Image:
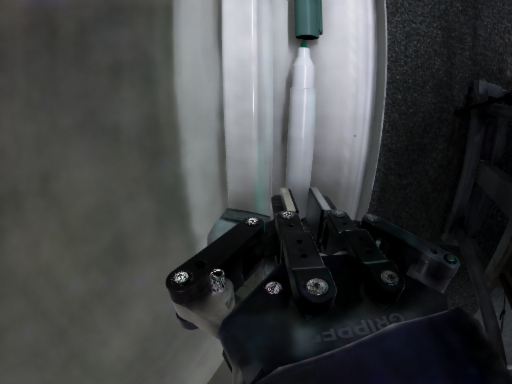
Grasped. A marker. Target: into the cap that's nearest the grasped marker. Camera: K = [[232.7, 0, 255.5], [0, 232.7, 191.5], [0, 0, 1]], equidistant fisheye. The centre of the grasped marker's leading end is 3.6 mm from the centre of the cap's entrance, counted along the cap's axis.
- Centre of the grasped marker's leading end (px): (303, 42)
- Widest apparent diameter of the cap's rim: 22 px
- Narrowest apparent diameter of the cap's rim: 5 px

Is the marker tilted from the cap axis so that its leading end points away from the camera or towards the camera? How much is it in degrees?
0°
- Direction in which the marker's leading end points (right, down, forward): [0.00, -0.91, -0.41]
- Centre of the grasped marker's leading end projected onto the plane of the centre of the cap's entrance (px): (303, 37)

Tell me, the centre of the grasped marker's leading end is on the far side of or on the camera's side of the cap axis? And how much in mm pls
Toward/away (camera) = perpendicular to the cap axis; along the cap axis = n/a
Hard to tell from this view: somewhere between 6.0 mm to the camera's side and 6.0 mm to the far side. A closer look or another angle would help.
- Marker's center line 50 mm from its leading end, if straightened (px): (302, 119)
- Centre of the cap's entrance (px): (306, 37)
